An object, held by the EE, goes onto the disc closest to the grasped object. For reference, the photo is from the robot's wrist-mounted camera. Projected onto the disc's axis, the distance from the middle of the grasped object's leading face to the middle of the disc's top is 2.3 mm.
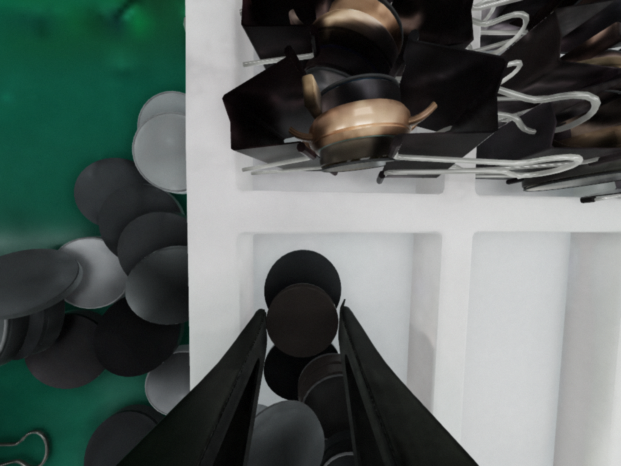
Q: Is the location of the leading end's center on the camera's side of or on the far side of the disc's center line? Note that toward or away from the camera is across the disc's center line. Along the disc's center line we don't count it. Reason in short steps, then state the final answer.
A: Leading end at (302, 315), disc at (303, 290)
Gap along the axis ≈ 2.3 mm
Pushed straight on, it lands at (302, 313)
Its miss has a component of 22.8 px away from the camera
Scale that way ≈ 1.89 px/mm
Offset = 22.8 / 1.89 = 12.1 mm
Answer: far side
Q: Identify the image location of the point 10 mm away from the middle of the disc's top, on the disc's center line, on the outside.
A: (305, 297)
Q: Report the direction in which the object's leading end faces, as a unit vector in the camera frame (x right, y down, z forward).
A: [-0.01, -0.05, 1.00]
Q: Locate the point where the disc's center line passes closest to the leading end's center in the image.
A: (304, 291)
